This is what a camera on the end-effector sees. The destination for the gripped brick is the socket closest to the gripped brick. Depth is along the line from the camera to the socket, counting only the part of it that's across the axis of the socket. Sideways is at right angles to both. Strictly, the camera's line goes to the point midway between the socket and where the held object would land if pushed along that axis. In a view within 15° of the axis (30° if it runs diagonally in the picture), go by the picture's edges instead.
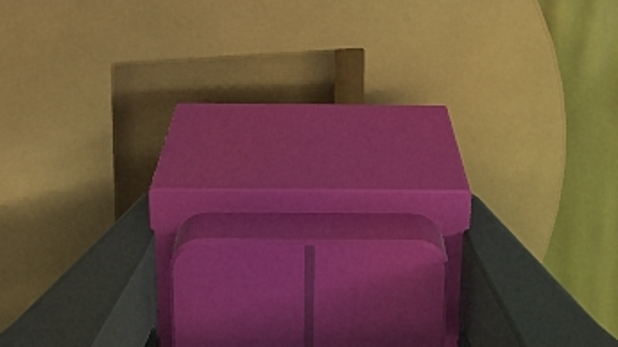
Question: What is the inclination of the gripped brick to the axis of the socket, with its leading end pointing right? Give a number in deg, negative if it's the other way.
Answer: 18
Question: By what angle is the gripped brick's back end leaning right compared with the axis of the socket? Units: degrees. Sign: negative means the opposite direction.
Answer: -18
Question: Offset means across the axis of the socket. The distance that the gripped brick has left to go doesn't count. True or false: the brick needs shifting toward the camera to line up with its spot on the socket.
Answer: True
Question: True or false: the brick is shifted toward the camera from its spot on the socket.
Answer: False
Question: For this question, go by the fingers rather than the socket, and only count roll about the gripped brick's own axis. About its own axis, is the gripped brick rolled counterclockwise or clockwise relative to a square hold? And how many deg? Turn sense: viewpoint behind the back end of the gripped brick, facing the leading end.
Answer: 0°
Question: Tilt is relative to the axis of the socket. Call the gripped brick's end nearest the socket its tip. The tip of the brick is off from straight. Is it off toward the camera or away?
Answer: toward
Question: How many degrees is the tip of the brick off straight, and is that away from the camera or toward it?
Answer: 2°, toward the camera
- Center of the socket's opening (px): (243, 178)
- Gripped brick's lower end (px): (310, 223)
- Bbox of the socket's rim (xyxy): [110, 47, 364, 313]
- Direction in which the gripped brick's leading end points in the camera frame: [-0.02, -0.30, 0.95]
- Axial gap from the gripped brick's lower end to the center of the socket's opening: 9.6 mm
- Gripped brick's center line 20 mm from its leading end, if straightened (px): (358, 297)
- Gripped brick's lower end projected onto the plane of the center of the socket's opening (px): (292, 195)
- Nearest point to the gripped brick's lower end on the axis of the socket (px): (258, 205)
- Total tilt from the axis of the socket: 18°
